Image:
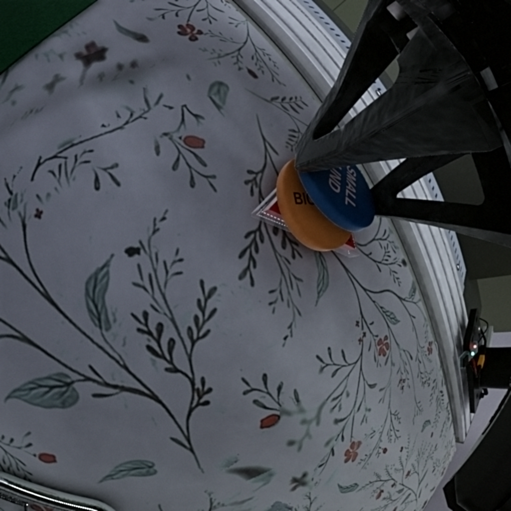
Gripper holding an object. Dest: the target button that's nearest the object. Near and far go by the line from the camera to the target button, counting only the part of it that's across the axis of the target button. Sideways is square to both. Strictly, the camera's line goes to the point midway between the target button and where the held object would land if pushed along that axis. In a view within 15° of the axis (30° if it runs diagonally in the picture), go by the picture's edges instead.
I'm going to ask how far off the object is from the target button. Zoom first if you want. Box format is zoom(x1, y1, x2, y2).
zoom(230, 90, 440, 300)
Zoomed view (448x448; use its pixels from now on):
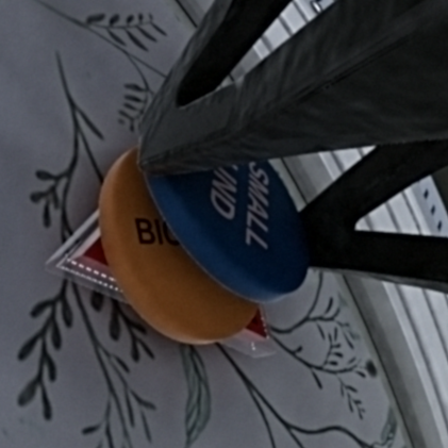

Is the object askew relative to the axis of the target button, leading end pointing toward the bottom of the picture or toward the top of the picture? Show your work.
Leading end at (223,203)
10 mm back along its center line: (256,180)
If it were straight, that would be at (257,188)
The difference has a component of 7.7 px toward the top of the picture
At about 4.73 px/mm, that's 7.7 / 4.73 = 1.6 mm
Its rear end leans asin(1.6 / 10) = 9° that way, so its leading end points toward the bottom of the picture
=> down

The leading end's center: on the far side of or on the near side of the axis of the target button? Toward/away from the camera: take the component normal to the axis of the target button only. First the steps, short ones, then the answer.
Leading end at (223,203), target button at (199,234)
Gap along the axis ≈ 7.2 mm
Pushed straight on, it lands at (201,213)
Its miss has a component of 9.6 px to the far side
Scale that way ≈ 2.73 px/mm
Offset = 9.6 / 2.73 = 3.5 mm
=> far side

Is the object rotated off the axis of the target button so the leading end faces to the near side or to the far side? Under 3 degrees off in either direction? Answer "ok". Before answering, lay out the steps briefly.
Leading end at (223,203)
10 mm back along its center line: (256,180)
If it were straight, that would be at (257,188)
The difference has a component of 3.5 px to the far side
At about 2.46 px/mm, that's 3.5 / 2.46 = 1.4 mm
Its rear end leans asin(1.4 / 10) = 8° that way, so its leading end points to the near side
=> near side
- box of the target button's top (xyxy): [112, 136, 267, 340]
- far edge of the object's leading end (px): (265,189)
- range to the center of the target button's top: 12.8 cm
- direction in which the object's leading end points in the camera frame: [-0.53, 0.34, 0.78]
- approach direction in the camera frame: [-0.50, 0.14, 0.85]
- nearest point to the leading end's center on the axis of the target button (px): (222,224)
